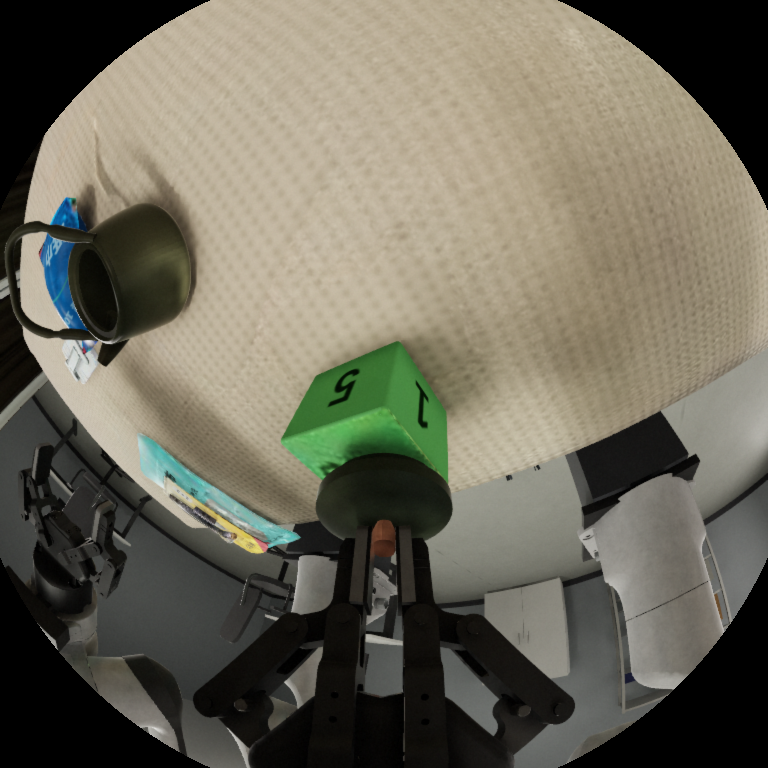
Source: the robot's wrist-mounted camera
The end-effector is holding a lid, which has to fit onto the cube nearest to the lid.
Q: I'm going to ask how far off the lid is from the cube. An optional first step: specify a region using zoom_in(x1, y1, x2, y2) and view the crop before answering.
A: zoom_in(240, 310, 560, 630)
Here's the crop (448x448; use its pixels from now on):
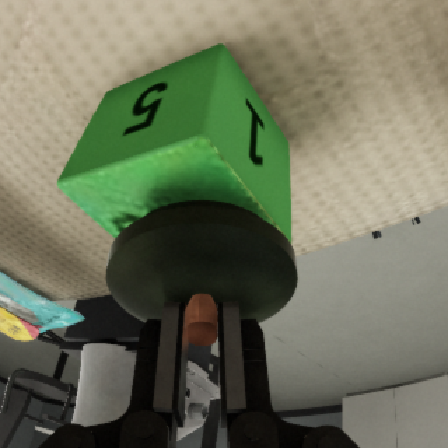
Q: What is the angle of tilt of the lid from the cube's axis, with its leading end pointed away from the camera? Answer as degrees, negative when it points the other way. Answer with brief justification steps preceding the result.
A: If it were straight, the lid would be seen about 58° from end-on
It's seen about 50° from end-on
Its back end leans 58 - 50 = 8° towards the camera, so its leading end points away from the camera
Final answer: 8
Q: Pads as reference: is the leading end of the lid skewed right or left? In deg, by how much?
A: 0°
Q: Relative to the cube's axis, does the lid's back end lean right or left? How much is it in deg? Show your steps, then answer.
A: Leading end at (202, 256)
30 mm back along its center line: (200, 326)
If it were straight, that would be at (189, 330)
The difference has a component of 9.6 px right
At about 3.14 px/mm, that's 9.6 / 3.14 = 3.1 mm
Its back end leans asin(3.1 / 30) = 6° that way, so its leading end points left
Final answer: Right, 6°
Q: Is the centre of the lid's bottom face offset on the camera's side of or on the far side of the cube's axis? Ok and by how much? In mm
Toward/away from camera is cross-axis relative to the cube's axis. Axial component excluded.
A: Far side, 1.4 mm
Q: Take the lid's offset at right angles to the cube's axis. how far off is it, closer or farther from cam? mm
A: farther, 1.4 mm
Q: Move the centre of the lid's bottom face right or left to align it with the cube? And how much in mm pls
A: Left, 13.1 mm
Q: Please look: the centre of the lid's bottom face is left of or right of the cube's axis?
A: Right
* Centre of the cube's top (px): (173, 221)
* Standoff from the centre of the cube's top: 12.2 mm
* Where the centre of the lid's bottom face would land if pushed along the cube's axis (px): (206, 230)
